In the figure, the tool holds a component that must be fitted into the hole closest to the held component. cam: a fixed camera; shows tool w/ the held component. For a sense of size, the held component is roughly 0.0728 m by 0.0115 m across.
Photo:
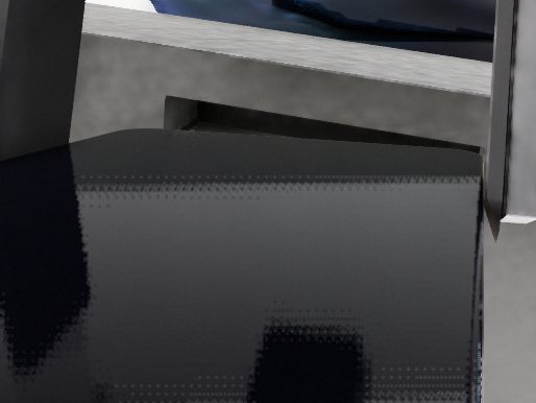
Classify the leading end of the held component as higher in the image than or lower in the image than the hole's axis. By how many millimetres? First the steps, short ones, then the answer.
Leading end at (299, 166), hole at (317, 146)
Gap along the axis ≈ 20.0 mm
Pushed straight in, it lands at (318, 138)
Its miss has a component of 8.4 px up in the image
Scale that way ≈ 4.23 px/mm
Offset = 8.4 / 4.23 = 2.0 mm
Answer: higher, 2.0 mm

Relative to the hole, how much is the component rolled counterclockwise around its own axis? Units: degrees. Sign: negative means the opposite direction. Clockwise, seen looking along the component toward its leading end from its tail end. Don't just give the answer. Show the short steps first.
Across its leading end, its midline runs from (298, 193) to (300, 137)
Matched to the hole, that would run from (295, 193) to (303, 138)
So it's rolled about 6° counterclockwise
Answer: 6

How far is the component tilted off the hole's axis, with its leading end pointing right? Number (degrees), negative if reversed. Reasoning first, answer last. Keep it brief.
Leading end at (299, 166)
50 mm back along its center line: (217, 224)
If it were straight, that would be at (222, 275)
The difference has a component of 3.9 px left
At about 6.82 px/mm, that's 3.9 / 6.82 = 0.6 mm
Its tail end leans asin(0.6 / 50) = 1° that way, so its leading end points right
Answer: 1

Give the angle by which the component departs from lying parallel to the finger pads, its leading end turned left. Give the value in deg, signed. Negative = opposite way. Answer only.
0

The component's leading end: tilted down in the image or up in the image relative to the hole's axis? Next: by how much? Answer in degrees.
down, 9 degrees

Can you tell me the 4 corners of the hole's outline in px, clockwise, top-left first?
(165, 95), (485, 147), (475, 200), (162, 146)

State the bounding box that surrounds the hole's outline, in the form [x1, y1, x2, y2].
[162, 95, 485, 200]

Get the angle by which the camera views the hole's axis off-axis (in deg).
20 degrees
